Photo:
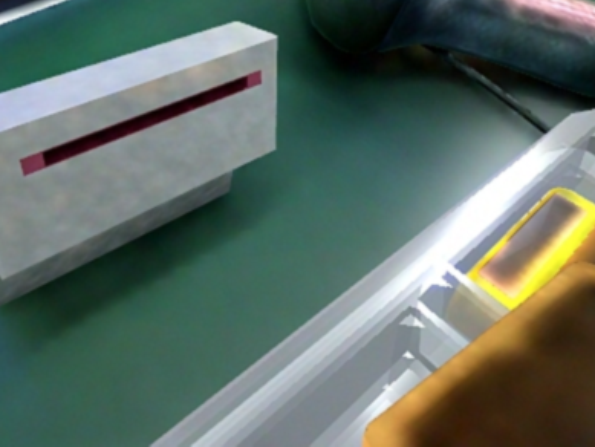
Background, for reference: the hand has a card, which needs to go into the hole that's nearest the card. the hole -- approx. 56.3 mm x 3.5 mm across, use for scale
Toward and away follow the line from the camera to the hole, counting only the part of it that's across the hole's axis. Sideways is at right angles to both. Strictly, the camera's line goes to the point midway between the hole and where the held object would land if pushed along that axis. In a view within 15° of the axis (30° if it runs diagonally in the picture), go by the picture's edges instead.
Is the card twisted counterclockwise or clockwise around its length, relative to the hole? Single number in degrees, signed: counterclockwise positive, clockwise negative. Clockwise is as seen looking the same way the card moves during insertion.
-7
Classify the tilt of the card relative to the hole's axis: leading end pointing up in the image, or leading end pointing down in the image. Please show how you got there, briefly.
Leading end at x=487, y=334
10 mm back along its center line: x=566, y=378
If it were straight, that would be at x=564, y=383
The difference has a component of 5.4 px up in the image
At about 8.16 px/mm, that's 5.4 / 8.16 = 0.7 mm
Its rear end leans asin(0.7 / 10) = 4° that way, so its leading end points down in the image
=> Down
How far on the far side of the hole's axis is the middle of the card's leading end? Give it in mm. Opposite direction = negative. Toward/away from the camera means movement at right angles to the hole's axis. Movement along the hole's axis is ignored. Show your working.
Leading end at x=487, y=334, hole at x=156, y=116
Gap along the axis ≈ 82.5 mm
Pushed straight in, it lands at x=156, y=119
Its miss has a component of 1.4 px farther from the camera
Scale that way ≈ 3.29 px/mm
Offset = 1.4 / 3.29 = 0.4 mm
=> 0.4
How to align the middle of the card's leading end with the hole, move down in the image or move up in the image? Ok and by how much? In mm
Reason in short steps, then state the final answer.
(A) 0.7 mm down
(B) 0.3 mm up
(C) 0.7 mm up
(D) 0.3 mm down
Leading end at x=487, y=334, hole at x=156, y=116
Gap along the axis ≈ 82.5 mm
Pushed straight in, it lands at x=156, y=119
Its miss has a component of 3.1 px down in the image
Scale that way ≈ 4.26 px/mm
Offset = 3.1 / 4.26 = 0.7 mm
=> C
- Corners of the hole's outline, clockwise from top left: x=42, y=152, x=247, y=75, x=247, y=88, x=45, y=166
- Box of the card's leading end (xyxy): [355, 258, 577, 446]
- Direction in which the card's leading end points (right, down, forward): [-0.61, -0.31, 0.73]
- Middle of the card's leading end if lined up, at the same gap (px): x=489, y=329
